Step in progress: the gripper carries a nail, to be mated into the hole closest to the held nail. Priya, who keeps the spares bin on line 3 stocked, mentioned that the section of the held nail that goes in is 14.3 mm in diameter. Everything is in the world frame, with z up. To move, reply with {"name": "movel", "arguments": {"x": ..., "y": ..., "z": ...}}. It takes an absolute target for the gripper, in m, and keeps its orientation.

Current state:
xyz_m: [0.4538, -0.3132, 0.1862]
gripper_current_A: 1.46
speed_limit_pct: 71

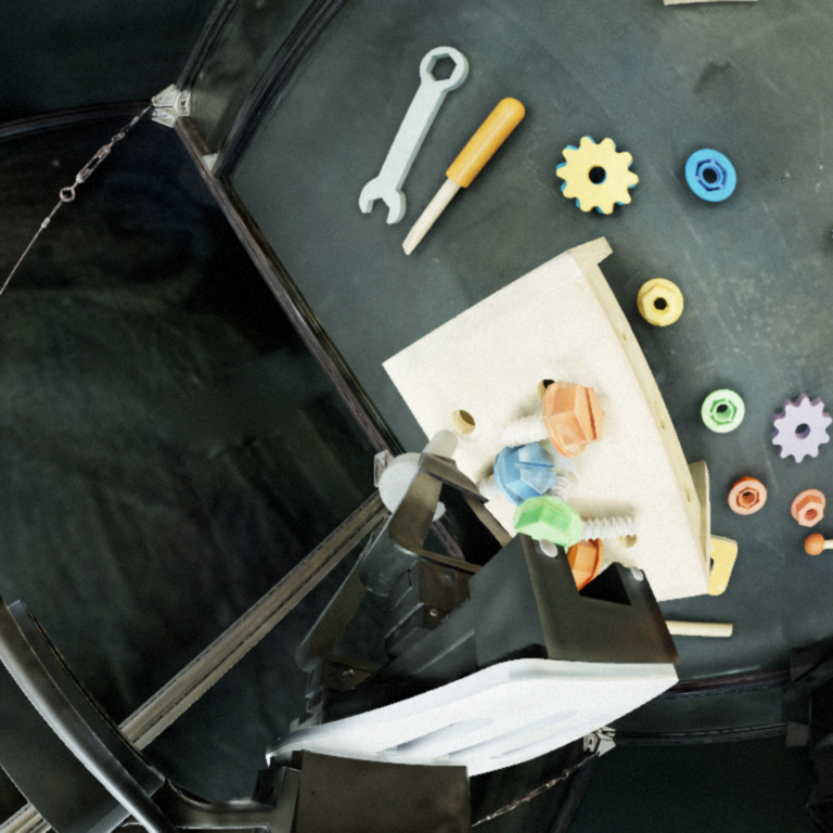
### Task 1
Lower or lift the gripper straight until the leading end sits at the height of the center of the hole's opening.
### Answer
{"name": "movel", "arguments": {"x": 0.4538, "y": -0.3132, "z": 0.1755}}
